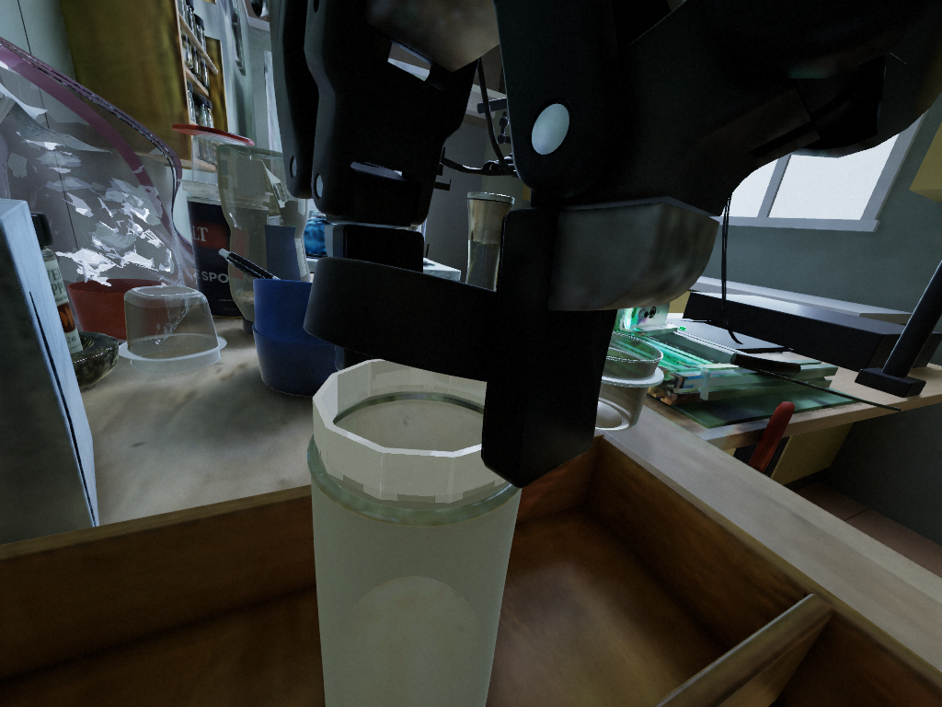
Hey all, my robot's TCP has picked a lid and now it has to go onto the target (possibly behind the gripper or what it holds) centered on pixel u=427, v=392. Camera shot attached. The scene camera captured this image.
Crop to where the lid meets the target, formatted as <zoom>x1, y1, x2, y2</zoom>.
<zoom>120, 130, 610, 620</zoom>
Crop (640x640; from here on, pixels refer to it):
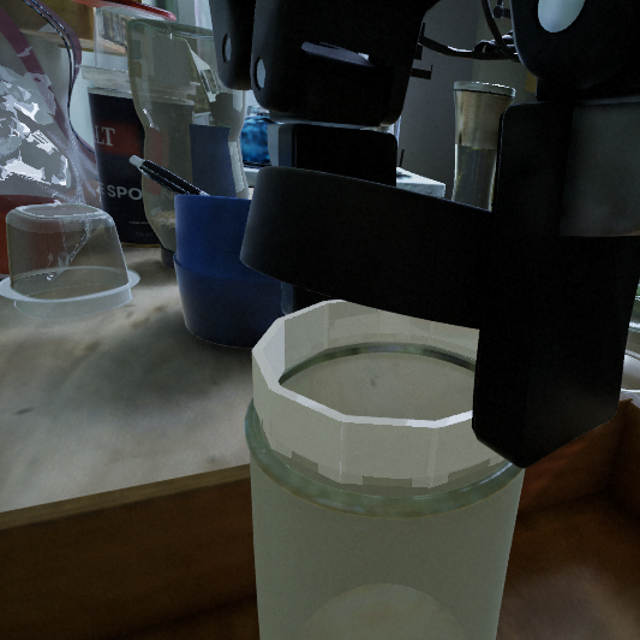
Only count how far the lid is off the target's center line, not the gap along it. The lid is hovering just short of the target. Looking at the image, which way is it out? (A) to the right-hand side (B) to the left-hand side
A
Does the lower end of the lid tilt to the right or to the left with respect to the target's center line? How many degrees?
left, 8°
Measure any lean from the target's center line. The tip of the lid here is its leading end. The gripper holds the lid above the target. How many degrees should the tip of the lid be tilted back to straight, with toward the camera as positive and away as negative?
-13°
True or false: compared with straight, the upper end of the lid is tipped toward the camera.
False
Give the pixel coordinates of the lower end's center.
(411, 292)
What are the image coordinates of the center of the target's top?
(401, 343)
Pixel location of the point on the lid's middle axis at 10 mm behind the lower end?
(425, 230)
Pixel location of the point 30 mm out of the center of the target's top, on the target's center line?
(417, 154)
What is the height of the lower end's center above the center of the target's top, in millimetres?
8.9 mm
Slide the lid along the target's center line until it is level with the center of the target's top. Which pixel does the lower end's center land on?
(407, 343)
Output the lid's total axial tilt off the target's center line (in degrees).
15°
